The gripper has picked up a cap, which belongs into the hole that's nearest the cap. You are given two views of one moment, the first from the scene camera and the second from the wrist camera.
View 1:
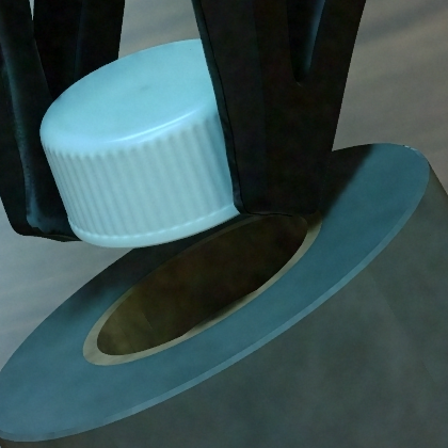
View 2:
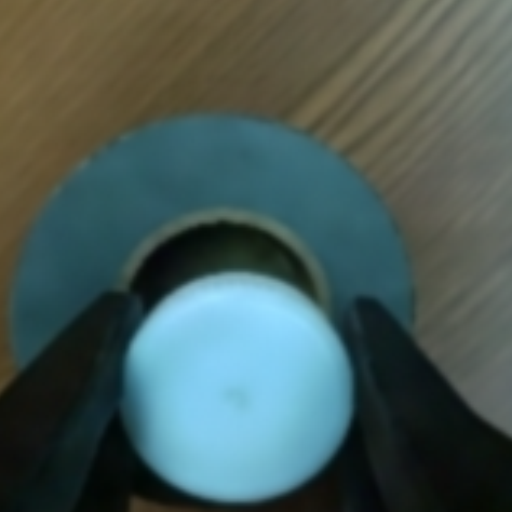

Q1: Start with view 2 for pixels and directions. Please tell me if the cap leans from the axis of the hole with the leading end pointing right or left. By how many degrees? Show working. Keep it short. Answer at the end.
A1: Leading end at x=236, y=375
10 mm back along its center line: x=236, y=390
If it were straight, that would be at x=254, y=391
The difference has a component of 17.8 px left
At about 7.53 px/mm, that's 17.8 / 7.53 = 2.4 mm
Its tail end leans asin(2.4 / 10) = 14° that way, so its leading end points right
Answer: 14 degrees right
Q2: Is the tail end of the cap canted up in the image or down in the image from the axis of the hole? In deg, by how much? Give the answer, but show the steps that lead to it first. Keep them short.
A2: Leading end at x=236, y=375
10 mm back along its center line: x=236, y=390
If it were straight, that would be at x=254, y=391
The difference has a component of 1.7 px up in the image
At about 7.13 px/mm, that's 1.7 / 7.13 = 0.2 mm
Its tail end leans asin(0.2 / 10) = 1° that way, so its leading end points down in the image
Answer: 1 degree up
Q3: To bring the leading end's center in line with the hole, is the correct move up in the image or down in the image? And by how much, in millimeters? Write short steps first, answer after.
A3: Leading end at x=236, y=375, hole at x=224, y=319
Gap along the axis ≈ 10.8 mm
Pushed straight in, it lands at x=220, y=360
Its miss has a component of 40.3 px down in the image
Scale that way ≈ 6.06 px/mm
Offset = 40.3 / 6.06 = 6.7 mm
Answer: 6.7 mm up
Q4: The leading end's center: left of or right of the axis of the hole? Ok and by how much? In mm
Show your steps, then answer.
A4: Leading end at x=236, y=375, hole at x=224, y=319
Gap along the axis ≈ 10.8 mm
Pushed straight in, it lands at x=220, y=360
Its miss has a component of 3.3 px left
Scale that way ≈ 6.26 px/mm
Offset = 3.3 / 6.26 = 0.5 mm
Answer: 0.5 mm left
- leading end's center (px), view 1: x=181, y=189
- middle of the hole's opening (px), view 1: x=201, y=283
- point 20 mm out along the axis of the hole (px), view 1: x=123, y=156
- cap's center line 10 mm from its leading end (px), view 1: x=157, y=122
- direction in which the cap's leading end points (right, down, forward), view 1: [0.31, 0.86, 0.40]
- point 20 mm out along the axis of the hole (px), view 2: x=257, y=342
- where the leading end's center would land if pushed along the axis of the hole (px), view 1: x=223, y=257
